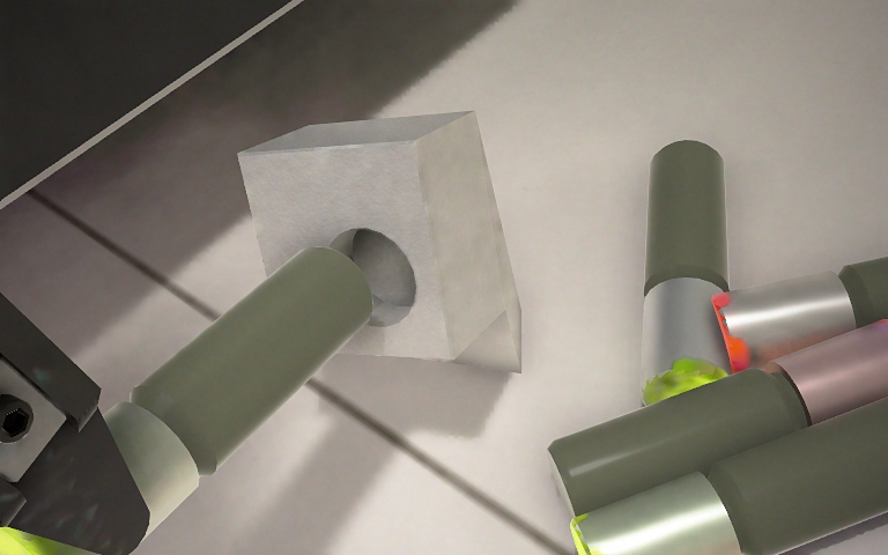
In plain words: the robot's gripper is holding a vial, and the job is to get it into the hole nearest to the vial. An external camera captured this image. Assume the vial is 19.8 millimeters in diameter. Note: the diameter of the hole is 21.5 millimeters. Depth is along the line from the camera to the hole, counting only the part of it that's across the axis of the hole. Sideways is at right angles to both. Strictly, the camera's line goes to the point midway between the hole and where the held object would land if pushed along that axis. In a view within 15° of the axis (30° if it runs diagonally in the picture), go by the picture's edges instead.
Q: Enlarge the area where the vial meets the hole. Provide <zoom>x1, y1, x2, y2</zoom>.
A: <zoom>120, 110, 500, 490</zoom>
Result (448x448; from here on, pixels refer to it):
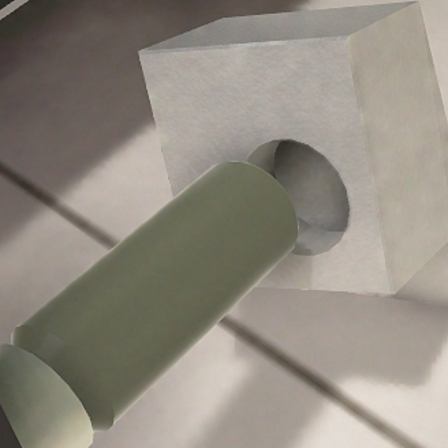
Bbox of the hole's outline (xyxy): [241, 139, 349, 255]
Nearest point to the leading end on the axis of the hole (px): (283, 205)
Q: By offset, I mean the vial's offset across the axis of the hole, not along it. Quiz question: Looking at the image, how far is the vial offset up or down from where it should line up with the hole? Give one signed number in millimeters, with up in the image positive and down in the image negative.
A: +2.8 mm
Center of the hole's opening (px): (294, 198)
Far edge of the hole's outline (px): (254, 225)
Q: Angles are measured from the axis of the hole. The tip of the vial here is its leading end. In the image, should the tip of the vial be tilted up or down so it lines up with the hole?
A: down
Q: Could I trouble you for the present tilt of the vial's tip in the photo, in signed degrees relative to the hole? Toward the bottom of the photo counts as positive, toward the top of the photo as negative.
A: -6°
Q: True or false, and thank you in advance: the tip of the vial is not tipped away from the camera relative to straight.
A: True
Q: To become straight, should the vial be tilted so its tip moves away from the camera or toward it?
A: It should be tilted so its tip moves away from the camera.
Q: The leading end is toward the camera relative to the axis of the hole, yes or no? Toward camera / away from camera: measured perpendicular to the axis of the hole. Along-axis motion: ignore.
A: No
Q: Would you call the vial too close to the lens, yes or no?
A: No
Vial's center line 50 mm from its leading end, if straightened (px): (57, 337)
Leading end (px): (257, 204)
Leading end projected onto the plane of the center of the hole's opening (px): (267, 197)
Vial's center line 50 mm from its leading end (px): (45, 394)
